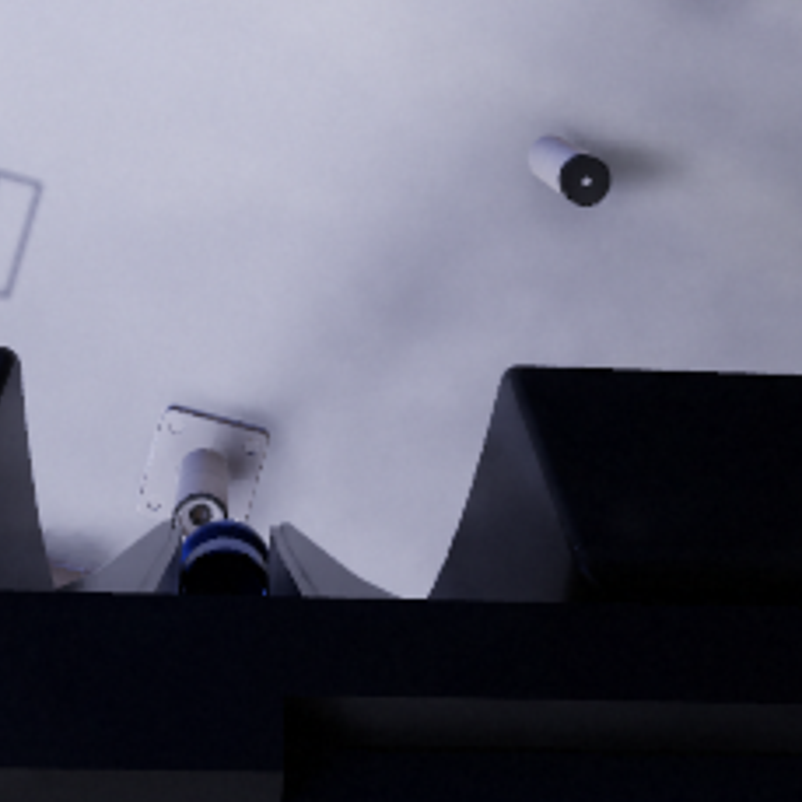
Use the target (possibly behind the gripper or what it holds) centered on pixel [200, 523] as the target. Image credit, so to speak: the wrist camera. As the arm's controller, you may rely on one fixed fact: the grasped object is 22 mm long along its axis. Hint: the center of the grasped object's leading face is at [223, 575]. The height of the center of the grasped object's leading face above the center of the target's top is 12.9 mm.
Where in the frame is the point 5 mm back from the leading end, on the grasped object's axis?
[223, 585]
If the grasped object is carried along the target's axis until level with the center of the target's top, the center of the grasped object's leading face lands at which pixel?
[224, 525]
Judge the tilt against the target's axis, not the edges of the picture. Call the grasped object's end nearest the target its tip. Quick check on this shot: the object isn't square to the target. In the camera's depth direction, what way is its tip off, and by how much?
Away from the camera, 16°
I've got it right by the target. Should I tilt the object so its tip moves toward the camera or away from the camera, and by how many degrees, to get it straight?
Tip toward the camera, 16°
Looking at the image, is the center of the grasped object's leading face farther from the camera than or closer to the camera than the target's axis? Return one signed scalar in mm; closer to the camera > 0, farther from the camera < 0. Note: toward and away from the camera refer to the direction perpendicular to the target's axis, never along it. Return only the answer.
-0.4
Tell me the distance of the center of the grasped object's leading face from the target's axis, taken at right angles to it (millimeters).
3.6 mm
